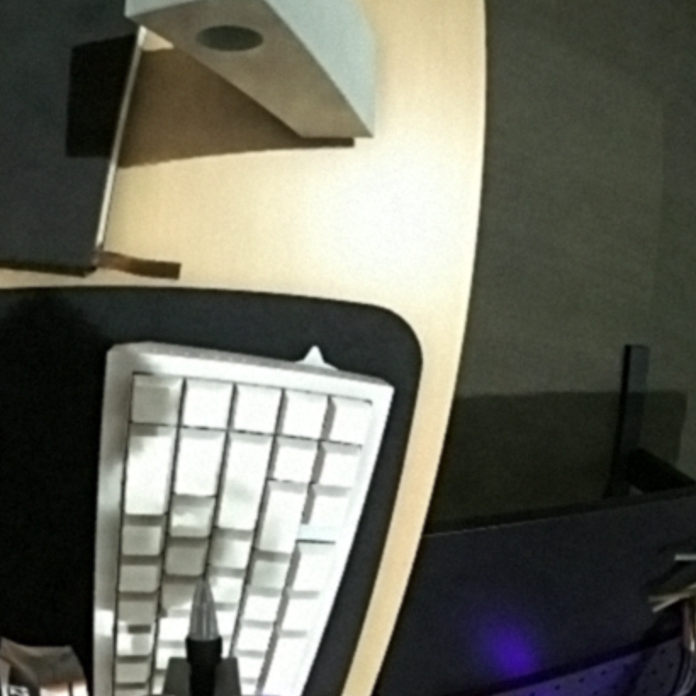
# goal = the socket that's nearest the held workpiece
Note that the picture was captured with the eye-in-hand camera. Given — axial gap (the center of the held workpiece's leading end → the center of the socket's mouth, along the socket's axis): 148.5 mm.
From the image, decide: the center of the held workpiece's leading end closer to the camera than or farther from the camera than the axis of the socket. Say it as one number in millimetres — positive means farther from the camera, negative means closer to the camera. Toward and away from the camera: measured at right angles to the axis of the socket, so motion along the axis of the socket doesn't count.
0

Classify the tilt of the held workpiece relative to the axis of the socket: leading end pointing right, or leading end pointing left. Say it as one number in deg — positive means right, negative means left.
-2

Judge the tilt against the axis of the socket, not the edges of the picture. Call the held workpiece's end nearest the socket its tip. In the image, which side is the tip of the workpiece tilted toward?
Left

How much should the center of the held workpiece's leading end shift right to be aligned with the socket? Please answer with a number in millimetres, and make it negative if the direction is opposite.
2

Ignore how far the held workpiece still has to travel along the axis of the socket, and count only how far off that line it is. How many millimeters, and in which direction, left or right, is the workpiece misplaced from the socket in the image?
2 mm, left

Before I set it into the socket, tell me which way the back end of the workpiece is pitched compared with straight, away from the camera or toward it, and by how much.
Toward the camera by 24°

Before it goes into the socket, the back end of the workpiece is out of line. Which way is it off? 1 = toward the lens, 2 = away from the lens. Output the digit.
1

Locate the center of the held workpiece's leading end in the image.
(203, 581)

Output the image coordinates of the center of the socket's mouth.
(229, 39)

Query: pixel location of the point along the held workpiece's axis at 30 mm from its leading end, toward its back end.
(204, 675)

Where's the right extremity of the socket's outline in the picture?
(263, 40)

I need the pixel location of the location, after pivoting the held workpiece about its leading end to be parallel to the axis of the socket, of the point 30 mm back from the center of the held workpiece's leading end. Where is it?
(201, 655)

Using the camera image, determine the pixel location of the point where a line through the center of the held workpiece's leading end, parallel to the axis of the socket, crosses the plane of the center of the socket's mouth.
(218, 38)
